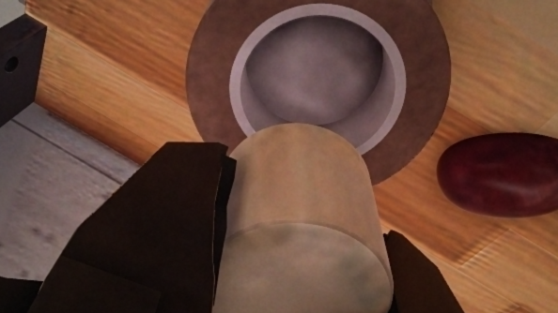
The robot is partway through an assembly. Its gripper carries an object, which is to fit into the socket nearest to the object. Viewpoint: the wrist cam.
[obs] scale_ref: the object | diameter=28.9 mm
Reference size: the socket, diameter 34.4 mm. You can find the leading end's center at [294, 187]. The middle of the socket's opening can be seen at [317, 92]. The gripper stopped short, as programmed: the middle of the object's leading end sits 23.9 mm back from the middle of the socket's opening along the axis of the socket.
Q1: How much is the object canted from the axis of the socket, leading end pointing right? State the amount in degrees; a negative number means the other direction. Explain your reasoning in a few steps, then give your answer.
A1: Leading end at [294, 187]
20 mm back along its center line: [294, 255]
If it were straight, that would be at [296, 256]
The difference has a component of 1.3 px left
At about 6.18 px/mm, that's 1.3 / 6.18 = 0.2 mm
Its tail end leans asin(0.2 / 20) = 1° that way, so its leading end points right
Final answer: +1

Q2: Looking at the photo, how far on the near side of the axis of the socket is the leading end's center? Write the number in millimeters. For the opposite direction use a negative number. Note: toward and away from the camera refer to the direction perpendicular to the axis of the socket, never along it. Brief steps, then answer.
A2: Leading end at [294, 187], socket at [317, 92]
Gap along the axis ≈ 23.9 mm
Pushed straight in, it lands at [293, 130]
Its miss has a component of 36.7 px to the far side
Scale that way ≈ 3.97 px/mm
Offset = 36.7 / 3.97 = 9.2 mm
Final answer: -9.2

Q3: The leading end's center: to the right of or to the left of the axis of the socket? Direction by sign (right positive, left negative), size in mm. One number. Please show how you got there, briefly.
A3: Leading end at [294, 187], socket at [317, 92]
Gap along the axis ≈ 23.9 mm
Pushed straight in, it lands at [293, 130]
Its miss has a component of 25.7 px left
Scale that way ≈ 4.4 px/mm
Offset = 25.7 / 4.4 = 5.8 mm
Final answer: -5.8

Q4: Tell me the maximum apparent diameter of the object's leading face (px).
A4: 149 px

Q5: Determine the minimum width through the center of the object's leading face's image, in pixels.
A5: 124 px

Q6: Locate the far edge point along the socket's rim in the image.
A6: [320, 158]

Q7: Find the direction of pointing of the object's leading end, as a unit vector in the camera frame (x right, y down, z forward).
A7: [0.03, -0.52, 0.85]
